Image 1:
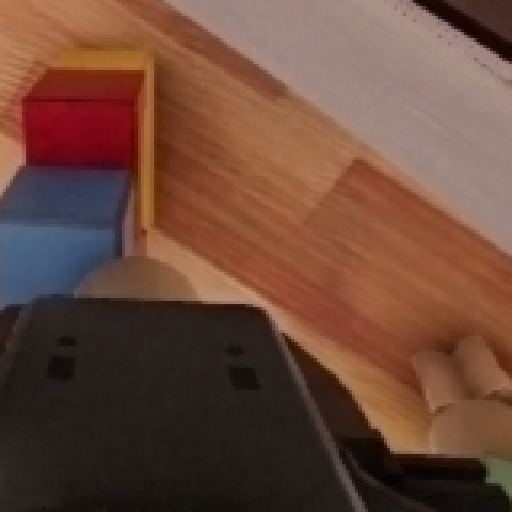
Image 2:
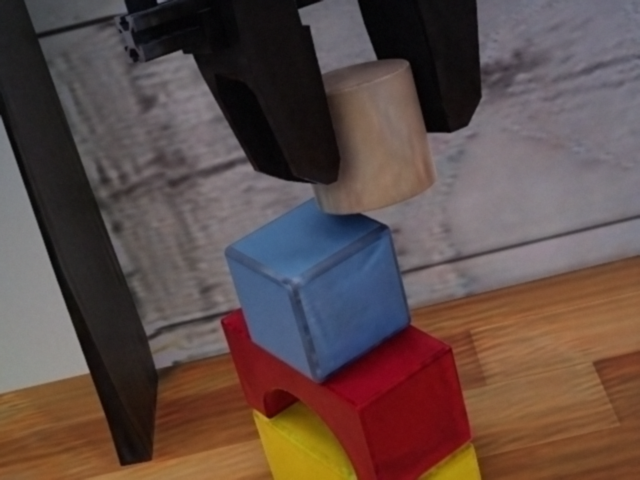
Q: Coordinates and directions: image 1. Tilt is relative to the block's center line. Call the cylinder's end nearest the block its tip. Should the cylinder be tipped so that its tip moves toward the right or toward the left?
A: Its tip should move toward the right.
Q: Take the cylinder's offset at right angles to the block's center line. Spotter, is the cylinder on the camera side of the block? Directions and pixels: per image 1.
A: No
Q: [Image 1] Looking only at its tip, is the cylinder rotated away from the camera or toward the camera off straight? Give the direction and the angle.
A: Away from the camera, 13°
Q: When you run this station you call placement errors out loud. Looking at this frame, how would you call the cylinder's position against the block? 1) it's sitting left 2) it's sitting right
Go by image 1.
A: 2
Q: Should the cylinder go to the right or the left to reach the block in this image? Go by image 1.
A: The left
